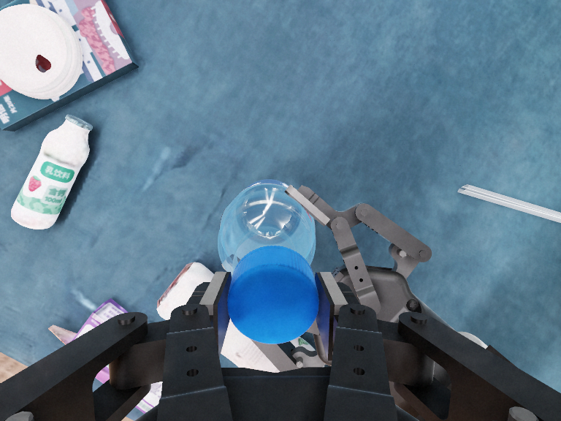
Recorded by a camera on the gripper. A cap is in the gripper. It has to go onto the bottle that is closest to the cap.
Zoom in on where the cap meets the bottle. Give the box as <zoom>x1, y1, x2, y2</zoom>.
<zoom>220, 190, 380, 350</zoom>
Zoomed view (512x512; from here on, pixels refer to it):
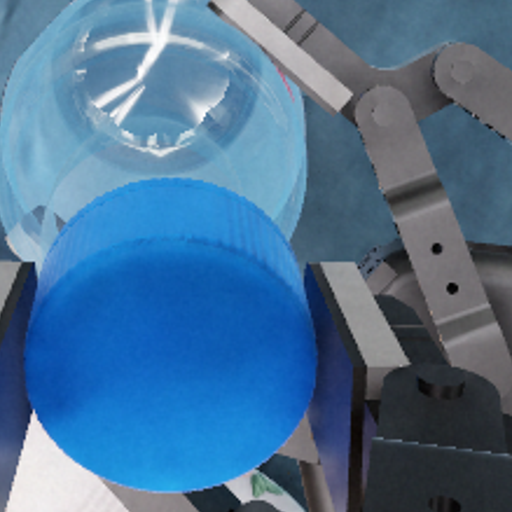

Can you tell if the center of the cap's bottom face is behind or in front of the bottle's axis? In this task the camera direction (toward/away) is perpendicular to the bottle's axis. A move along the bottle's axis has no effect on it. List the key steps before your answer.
Leading end at (170, 298), bottle at (146, 244)
Gap along the axis ≈ 6.7 mm
Pushed straight on, it lands at (170, 282)
Its miss has a component of 38.6 px away from the viewer
Scale that way ≈ 6.01 px/mm
Offset = 38.6 / 6.01 = 6.4 mm
Answer: behind

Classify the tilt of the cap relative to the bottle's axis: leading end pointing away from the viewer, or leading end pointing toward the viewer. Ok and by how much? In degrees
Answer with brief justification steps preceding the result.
Leading end at (170, 298)
20 mm back along its center line: (171, 373)
If it were straight, that would be at (171, 354)
The difference has a component of 19.3 px away from the viewer
At about 7.0 px/mm, that's 19.3 / 7.0 = 2.8 mm
Its tail end leans asin(2.8 / 20) = 8° that way, so its leading end points toward the viewer
Answer: toward, 8°

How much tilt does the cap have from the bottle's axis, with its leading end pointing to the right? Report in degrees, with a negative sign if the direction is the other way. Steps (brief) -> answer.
Leading end at (170, 298)
20 mm back along its center line: (171, 373)
If it were straight, that would be at (171, 354)
The difference has a component of 0.5 px to the left
At about 7.42 px/mm, that's 0.5 / 7.42 = 0.1 mm
Its tail end leans asin(0.1 / 20) = 0° that way
Answer: 0
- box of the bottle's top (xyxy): [40, 141, 252, 344]
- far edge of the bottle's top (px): (145, 345)
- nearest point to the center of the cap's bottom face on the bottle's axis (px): (145, 258)
